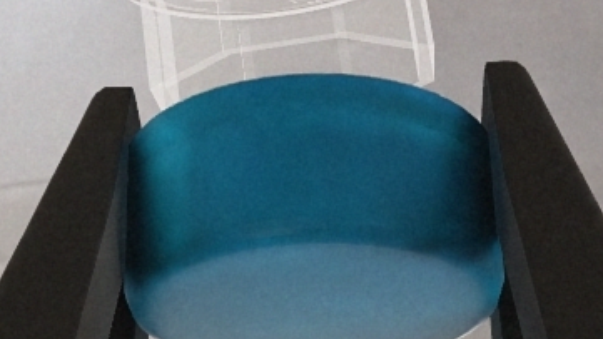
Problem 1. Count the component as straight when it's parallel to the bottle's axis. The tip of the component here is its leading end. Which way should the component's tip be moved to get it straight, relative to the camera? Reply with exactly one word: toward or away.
toward
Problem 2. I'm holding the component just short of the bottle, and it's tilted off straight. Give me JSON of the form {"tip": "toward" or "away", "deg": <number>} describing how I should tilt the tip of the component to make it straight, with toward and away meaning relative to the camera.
{"tip": "toward", "deg": 11.2}
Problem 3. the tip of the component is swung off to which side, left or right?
right
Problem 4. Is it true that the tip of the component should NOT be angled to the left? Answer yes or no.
no
